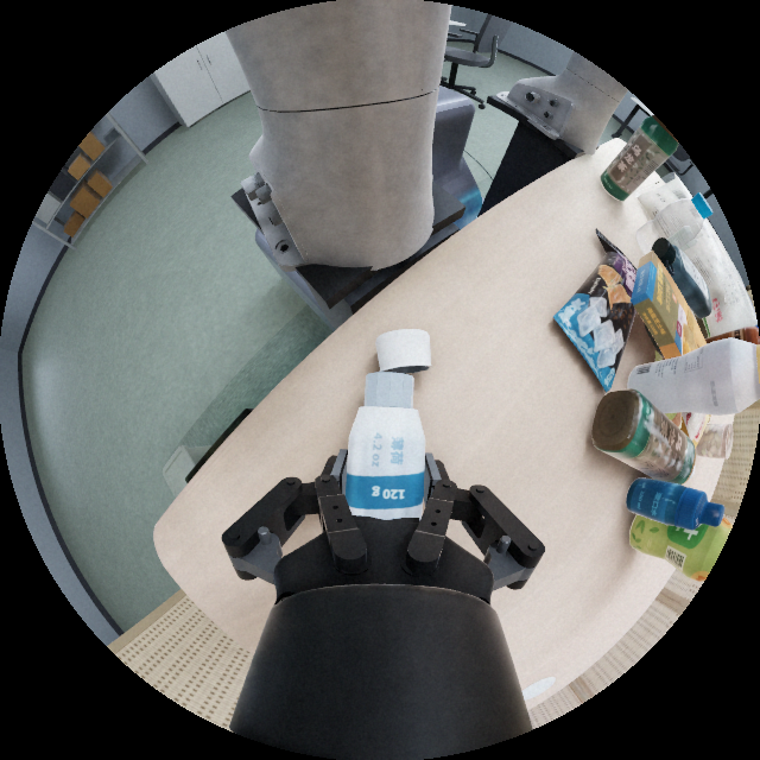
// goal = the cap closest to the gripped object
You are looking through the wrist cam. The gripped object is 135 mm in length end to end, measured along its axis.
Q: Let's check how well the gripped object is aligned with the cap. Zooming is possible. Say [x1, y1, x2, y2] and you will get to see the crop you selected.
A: [270, 330, 510, 570]
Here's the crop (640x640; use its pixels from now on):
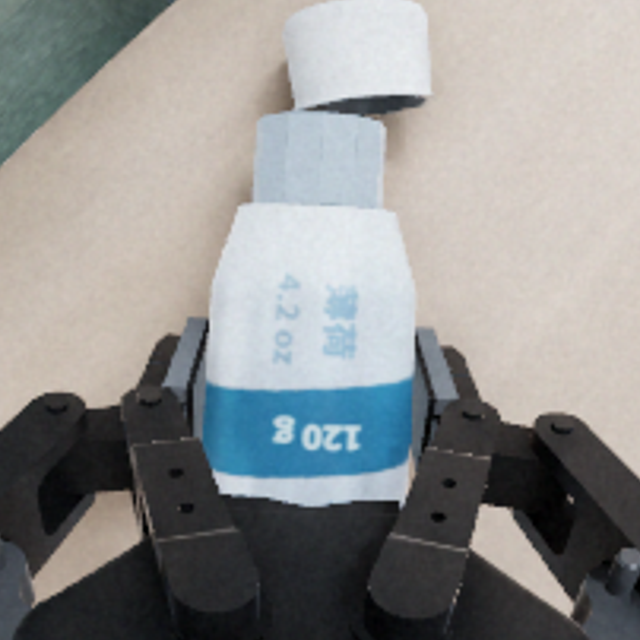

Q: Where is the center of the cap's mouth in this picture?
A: (363, 107)

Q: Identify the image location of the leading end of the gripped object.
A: (321, 124)

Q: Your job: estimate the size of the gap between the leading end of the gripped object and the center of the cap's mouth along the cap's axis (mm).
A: 5 mm

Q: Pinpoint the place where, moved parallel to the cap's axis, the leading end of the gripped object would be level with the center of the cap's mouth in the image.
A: (319, 106)

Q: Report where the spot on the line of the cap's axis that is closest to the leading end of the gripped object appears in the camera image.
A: (365, 124)

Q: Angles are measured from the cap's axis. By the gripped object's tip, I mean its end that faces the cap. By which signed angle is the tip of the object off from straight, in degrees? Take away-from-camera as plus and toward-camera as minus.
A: +4°

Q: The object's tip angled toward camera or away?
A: away

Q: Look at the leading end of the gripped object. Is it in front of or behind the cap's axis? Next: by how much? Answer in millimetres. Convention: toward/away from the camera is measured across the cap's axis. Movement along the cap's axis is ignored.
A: Hard to tell from this view: probably between 26 mm in front and 2 mm in front. A closer look or another angle would help.
